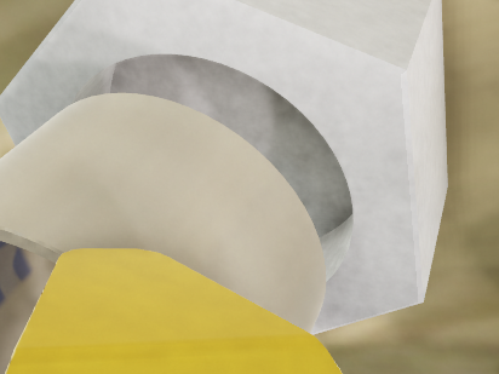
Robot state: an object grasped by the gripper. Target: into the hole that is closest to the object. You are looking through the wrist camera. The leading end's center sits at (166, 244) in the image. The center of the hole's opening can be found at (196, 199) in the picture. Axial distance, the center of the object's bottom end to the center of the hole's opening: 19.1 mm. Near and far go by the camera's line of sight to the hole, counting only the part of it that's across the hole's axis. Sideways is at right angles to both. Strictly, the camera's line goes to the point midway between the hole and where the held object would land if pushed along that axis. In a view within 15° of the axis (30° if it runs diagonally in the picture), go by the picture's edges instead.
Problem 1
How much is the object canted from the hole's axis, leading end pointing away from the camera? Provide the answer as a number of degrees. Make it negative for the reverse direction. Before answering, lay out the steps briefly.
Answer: If it were straight, the object would be seen about 51° from end-on
It's seen about 50° from end-on
Its tail end leans 51 - 50 = 1° toward the camera, so its leading end points away from the camera
Final answer: 1

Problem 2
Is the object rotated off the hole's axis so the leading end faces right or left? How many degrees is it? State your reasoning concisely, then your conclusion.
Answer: Leading end at (166, 244)
10 mm back along its center line: (146, 268)
If it were straight, that would be at (149, 270)
The difference has a component of 3.0 px left
At about 4.11 px/mm, that's 3.0 / 4.11 = 0.7 mm
Its tail end leans asin(0.7 / 10) = 4° that way, so its leading end points right
Final answer: Right, 4°
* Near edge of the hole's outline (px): (268, 86)
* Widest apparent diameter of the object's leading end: 332 px
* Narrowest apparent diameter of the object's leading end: 218 px
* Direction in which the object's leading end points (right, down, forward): [0.46, -0.60, 0.65]
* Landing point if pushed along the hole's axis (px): (195, 198)
